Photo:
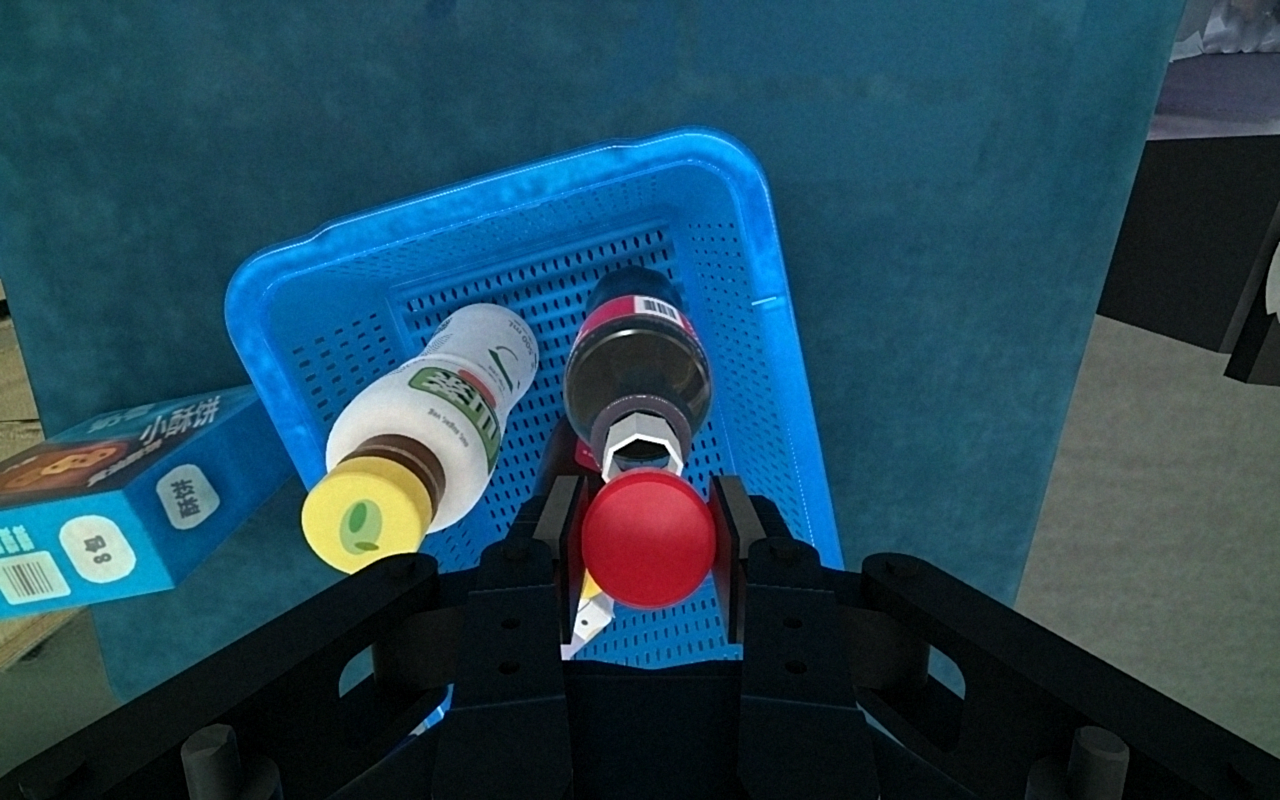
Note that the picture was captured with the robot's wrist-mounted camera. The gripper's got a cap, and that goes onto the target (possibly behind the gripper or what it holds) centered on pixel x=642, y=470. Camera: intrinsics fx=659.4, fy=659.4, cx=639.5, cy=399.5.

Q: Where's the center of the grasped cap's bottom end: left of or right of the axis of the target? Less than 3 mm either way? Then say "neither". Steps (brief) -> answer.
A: Leading end at (647, 527), target at (642, 470)
Gap along the axis ≈ 38.0 mm
Pushed straight on, it lands at (643, 462)
Its miss has a component of 1.7 px right
Scale that way ≈ 3.29 px/mm
Offset = 1.7 / 3.29 = 0.5 mm
Answer: neither
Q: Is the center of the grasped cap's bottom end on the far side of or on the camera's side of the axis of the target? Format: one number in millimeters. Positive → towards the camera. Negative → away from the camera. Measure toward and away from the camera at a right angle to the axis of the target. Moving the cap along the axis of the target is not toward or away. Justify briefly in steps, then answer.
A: Leading end at (647, 527), target at (642, 470)
Gap along the axis ≈ 38.0 mm
Pushed straight on, it lands at (643, 462)
Its miss has a component of 8.2 px towards the camera
Scale that way ≈ 2.98 px/mm
Offset = 8.2 / 2.98 = 2.8 mm
Answer: +2.8
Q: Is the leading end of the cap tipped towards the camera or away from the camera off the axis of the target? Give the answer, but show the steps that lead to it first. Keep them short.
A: If it were straight, the cap would be seen about 31° from end-on
It's seen about 9° from end-on
Its rear end leans 31 - 9 = 22° towards the camera, so its leading end points away from the camera
Answer: Away
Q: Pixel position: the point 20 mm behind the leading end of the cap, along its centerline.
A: (648, 541)
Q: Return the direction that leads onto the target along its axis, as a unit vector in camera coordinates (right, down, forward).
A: [-0.02, -0.34, 0.94]
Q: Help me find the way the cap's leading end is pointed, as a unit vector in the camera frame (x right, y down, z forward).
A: [0.00, 0.04, 1.00]
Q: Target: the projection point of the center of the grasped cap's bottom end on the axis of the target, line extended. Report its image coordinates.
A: (646, 537)
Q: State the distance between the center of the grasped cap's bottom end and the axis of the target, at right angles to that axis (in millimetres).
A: 2.8 mm
